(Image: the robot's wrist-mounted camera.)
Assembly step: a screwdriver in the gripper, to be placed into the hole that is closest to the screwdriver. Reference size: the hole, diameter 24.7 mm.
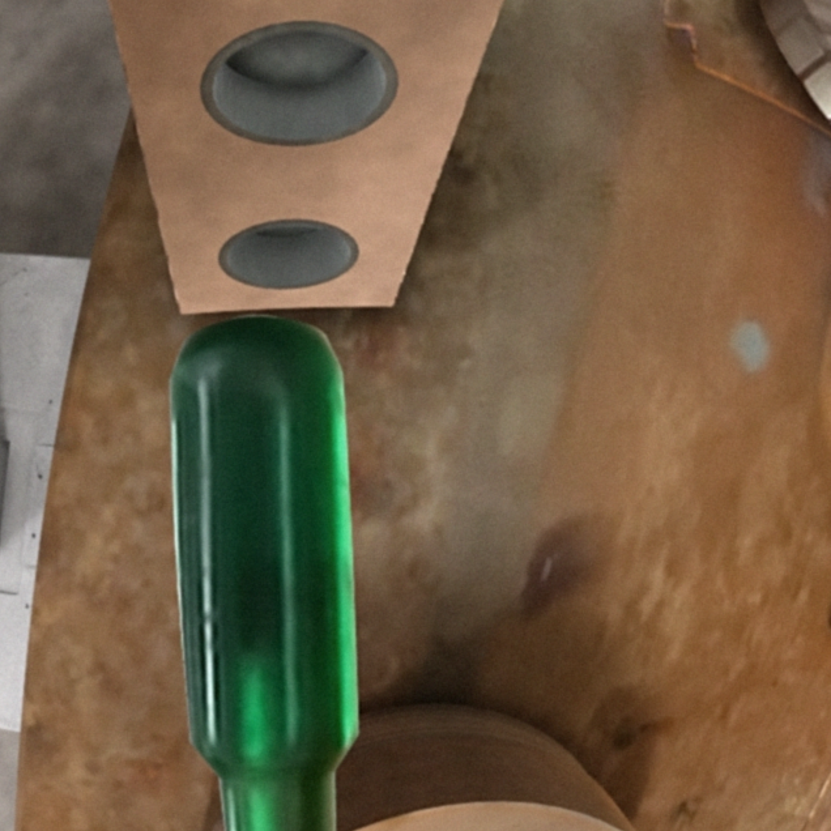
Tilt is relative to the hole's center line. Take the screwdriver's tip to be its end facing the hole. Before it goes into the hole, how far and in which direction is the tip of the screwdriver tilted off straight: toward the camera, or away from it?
5° toward the camera
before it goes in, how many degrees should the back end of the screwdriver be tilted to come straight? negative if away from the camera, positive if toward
+5°
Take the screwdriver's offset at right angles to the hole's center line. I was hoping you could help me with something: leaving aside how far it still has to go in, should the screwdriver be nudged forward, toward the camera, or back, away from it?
forward
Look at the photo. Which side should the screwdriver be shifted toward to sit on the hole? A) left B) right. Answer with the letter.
B
